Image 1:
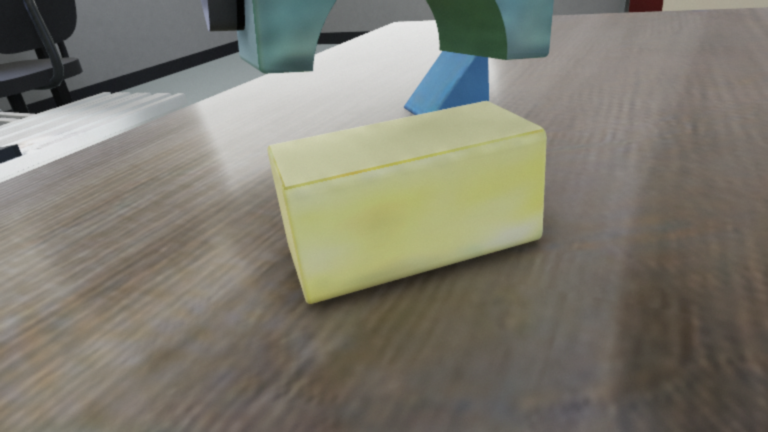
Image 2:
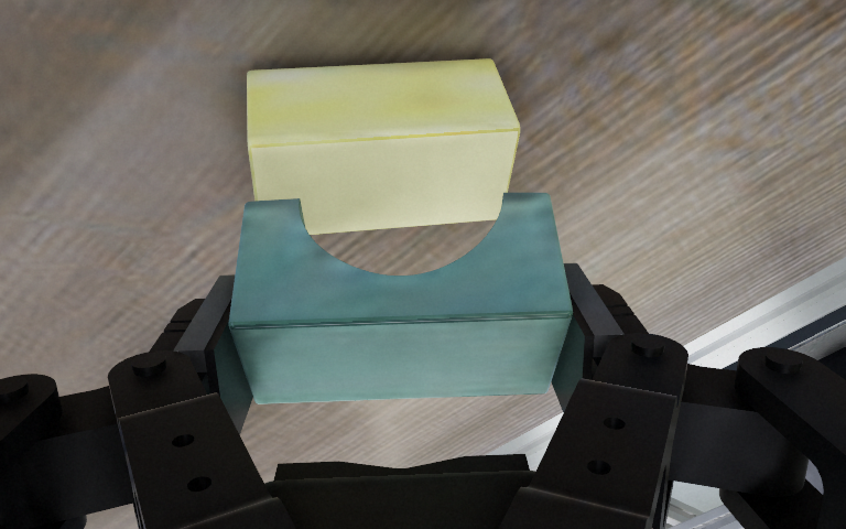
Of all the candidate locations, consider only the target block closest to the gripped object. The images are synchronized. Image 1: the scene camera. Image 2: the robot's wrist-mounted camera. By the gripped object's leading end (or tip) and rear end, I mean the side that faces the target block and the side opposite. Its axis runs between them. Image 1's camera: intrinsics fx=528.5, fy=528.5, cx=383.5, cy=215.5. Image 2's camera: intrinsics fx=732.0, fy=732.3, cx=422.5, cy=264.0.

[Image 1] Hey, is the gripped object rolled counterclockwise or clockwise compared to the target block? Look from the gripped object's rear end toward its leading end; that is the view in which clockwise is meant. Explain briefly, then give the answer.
Across its leading end, its midline runs from x=248, y=66 to x=511, y=52
Matched to the target block, that would run from x=247, y=65 to x=515, y=52
So it's rolled about 3° counterclockwise
Answer: Counterclockwise
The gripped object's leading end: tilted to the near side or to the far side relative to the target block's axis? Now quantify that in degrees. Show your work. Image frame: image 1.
Leading end at x=391, y=58
10 mm back along its center line: x=391, y=9
If it were straight, that would be at x=387, y=9
The difference has a component of 0.6 px to the far side
At about 0.57 px/mm, that's 0.6 / 0.57 = 1.1 mm
Its rear end leans asin(1.1 / 10) = 6° that way, so its leading end points to the near side
Answer: Near side, 6°
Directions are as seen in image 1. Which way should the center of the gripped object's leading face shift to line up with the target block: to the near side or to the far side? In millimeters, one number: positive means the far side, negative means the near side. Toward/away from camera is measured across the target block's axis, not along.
0.0
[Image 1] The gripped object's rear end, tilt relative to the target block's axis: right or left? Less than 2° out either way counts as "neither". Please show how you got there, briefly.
Leading end at x=391, y=58
10 mm back along its center line: x=391, y=9
If it were straight, that would be at x=387, y=9
The difference has a component of 4.2 px right
At about 4.81 px/mm, that's 4.2 / 4.81 = 0.9 mm
Its rear end leans asin(0.9 / 10) = 5° that way, so its leading end points left
Answer: Right
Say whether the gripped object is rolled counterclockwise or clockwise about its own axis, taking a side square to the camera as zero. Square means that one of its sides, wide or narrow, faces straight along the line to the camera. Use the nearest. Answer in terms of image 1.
Counterclockwise
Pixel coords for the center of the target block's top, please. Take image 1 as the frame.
x=400, y=136
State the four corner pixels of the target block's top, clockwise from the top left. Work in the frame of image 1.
x=262, y=144, x=486, y=98, x=551, y=127, x=281, y=188
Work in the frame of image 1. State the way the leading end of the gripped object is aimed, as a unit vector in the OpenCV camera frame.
[0.02, 0.93, 0.37]
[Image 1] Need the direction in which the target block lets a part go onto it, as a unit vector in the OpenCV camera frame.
[0.10, 0.88, 0.46]
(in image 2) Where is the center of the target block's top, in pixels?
x=386, y=187
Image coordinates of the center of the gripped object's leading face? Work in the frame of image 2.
x=398, y=242
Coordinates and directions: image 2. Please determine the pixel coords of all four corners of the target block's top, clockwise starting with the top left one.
x=243, y=146, x=522, y=128, x=505, y=222, x=259, y=242
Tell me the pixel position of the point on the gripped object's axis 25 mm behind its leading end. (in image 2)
x=400, y=342
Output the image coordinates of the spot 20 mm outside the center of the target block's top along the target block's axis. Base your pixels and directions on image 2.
x=398, y=251
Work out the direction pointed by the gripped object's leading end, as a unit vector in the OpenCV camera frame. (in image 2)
[-0.04, -0.79, 0.61]
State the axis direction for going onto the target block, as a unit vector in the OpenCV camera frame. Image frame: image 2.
[-0.16, -0.74, 0.65]
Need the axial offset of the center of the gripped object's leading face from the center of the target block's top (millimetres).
17.5 mm
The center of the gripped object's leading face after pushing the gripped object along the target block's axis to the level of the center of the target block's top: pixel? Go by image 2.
x=387, y=187
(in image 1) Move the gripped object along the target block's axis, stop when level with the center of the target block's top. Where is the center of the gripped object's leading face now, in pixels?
x=399, y=136
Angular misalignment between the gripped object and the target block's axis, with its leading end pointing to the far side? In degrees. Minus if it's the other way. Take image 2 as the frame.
-3
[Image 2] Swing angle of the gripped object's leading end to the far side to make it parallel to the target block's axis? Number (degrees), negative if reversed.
3
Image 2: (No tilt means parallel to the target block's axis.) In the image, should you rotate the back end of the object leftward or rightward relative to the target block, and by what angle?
Rightward, 7°
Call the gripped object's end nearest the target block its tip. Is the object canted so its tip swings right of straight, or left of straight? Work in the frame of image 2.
Right
